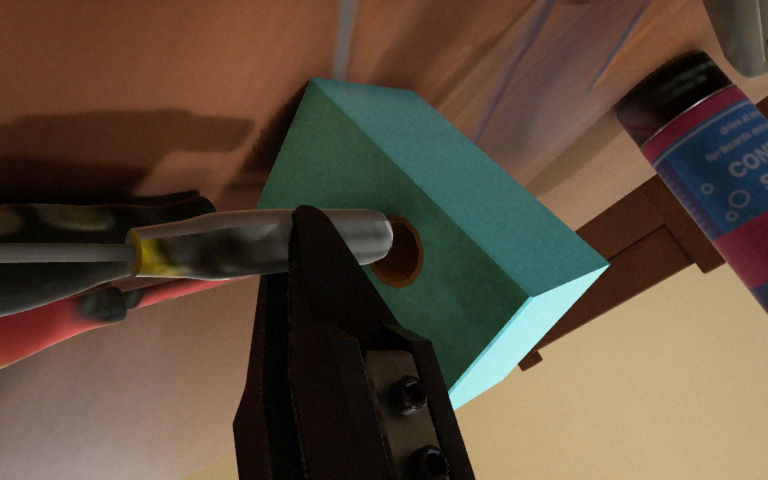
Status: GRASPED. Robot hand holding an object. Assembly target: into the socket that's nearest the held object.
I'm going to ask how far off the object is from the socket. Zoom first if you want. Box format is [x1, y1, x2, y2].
[230, 60, 470, 300]
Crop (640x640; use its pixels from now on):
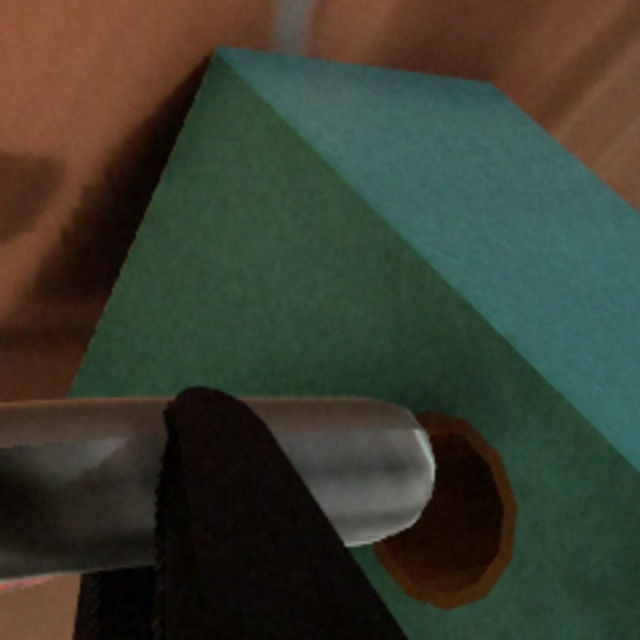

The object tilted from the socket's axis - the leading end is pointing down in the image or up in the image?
down

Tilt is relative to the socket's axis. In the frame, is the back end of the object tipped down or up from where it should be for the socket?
up

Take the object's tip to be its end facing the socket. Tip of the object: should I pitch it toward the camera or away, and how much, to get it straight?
Away, 3°

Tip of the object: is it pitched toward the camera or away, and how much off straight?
Toward, 3°

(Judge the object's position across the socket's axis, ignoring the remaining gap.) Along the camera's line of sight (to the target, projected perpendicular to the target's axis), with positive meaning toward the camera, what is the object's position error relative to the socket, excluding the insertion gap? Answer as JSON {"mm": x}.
{"mm": 1.0}

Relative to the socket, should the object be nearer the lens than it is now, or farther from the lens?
Farther

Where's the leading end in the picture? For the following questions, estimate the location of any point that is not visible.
(399, 468)

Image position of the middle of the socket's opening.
(436, 510)

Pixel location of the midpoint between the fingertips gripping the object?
(165, 420)

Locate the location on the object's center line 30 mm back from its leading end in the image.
(106, 481)

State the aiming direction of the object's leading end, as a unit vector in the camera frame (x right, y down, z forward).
[0.71, -0.04, 0.71]
